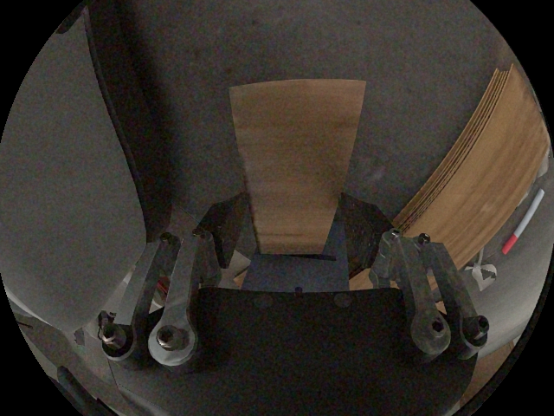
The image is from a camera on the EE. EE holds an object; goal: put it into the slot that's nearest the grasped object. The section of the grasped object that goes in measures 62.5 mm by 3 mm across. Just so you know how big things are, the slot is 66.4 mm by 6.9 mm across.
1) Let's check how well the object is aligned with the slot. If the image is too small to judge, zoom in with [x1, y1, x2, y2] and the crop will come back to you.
[140, 40, 460, 360]
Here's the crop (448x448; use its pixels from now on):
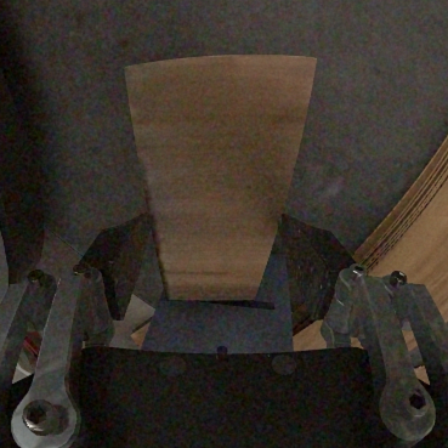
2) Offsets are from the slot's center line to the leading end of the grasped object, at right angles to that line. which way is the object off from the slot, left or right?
left
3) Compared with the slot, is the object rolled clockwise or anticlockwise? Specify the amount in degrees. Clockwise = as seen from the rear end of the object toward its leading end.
9° anticlockwise
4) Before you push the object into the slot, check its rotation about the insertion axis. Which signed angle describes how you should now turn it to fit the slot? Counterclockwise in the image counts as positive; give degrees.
-9°
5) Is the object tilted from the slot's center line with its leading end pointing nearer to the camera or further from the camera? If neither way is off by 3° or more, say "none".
further
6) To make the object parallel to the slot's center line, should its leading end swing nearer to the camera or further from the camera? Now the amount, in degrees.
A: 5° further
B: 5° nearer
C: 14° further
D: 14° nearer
D
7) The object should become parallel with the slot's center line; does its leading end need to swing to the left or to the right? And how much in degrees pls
1° right
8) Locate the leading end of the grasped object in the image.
[210, 299]
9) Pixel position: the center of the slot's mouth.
[228, 301]
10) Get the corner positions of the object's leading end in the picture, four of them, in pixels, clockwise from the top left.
[166, 297], [253, 297], [253, 301], [166, 300]
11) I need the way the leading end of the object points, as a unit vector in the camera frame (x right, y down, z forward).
[0.02, 0.66, 0.75]
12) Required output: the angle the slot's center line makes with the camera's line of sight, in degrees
43
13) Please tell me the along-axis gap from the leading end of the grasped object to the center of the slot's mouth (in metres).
0.0013
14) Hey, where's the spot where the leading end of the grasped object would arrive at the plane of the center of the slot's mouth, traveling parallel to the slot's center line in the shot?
[210, 301]
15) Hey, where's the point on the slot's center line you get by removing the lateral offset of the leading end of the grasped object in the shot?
[229, 300]
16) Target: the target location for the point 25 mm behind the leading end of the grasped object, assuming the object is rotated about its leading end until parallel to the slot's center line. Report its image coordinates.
[211, 273]
